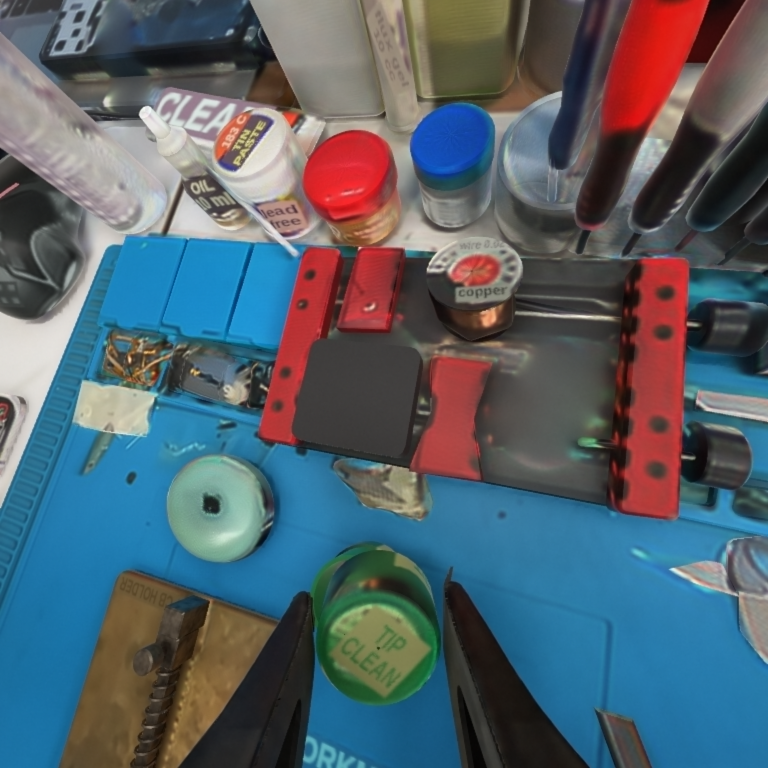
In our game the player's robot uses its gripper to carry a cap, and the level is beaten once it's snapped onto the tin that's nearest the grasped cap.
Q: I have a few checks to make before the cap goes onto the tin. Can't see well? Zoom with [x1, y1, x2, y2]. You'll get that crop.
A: [270, 490, 510, 730]
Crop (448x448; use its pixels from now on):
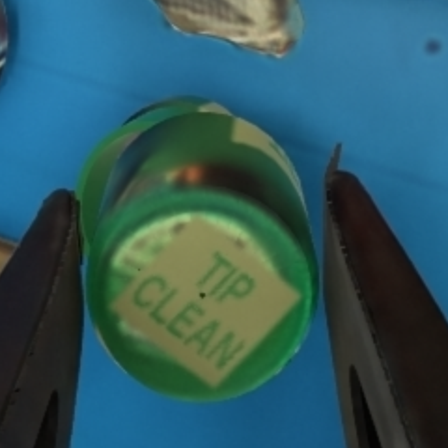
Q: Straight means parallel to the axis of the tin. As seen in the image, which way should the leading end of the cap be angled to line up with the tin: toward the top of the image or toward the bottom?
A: bottom
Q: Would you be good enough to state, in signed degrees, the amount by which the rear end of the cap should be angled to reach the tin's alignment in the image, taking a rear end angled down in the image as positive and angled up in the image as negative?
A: -15°
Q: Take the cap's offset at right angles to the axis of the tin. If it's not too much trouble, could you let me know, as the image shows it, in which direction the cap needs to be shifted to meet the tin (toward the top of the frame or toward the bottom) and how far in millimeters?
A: Toward the bottom of the frame, 2.4 mm
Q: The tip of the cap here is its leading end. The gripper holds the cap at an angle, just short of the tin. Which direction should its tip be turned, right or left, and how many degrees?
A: Right, 14 degrees
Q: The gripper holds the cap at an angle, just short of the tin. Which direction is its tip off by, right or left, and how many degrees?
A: Left, 14 degrees
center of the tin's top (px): (149, 209)
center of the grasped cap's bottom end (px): (203, 212)
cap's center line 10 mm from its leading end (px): (202, 257)
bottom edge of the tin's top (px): (147, 304)
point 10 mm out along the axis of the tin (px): (126, 230)
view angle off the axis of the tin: 24°
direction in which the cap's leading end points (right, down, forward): [-0.01, -0.01, 1.00]
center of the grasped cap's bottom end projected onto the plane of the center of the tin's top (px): (215, 197)
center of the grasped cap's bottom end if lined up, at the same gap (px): (133, 224)
